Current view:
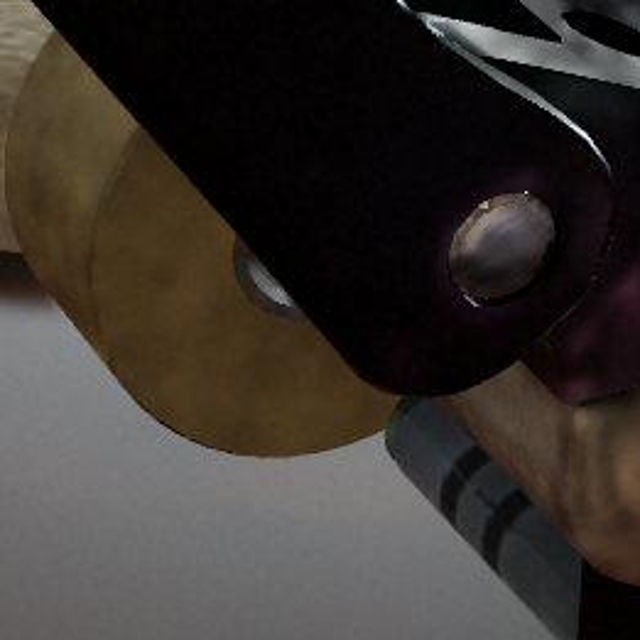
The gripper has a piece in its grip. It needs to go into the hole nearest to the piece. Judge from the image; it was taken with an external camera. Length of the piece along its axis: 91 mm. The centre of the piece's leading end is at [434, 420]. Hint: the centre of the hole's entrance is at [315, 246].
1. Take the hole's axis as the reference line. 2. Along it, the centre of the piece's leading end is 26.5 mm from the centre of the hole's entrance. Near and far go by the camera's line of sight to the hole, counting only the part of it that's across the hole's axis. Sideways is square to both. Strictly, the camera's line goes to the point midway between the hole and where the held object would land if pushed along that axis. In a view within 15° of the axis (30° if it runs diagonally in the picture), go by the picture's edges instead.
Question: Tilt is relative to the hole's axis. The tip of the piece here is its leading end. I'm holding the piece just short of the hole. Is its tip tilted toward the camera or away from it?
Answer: Toward the camera.
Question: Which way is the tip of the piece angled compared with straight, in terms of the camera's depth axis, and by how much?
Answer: Toward the camera, 5°
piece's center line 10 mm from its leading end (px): [506, 495]
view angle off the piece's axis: 40°
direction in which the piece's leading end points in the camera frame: [-0.42, -0.43, 0.80]
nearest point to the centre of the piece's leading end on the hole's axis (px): [468, 405]
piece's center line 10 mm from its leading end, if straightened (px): [499, 489]
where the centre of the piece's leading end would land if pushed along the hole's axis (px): [284, 259]
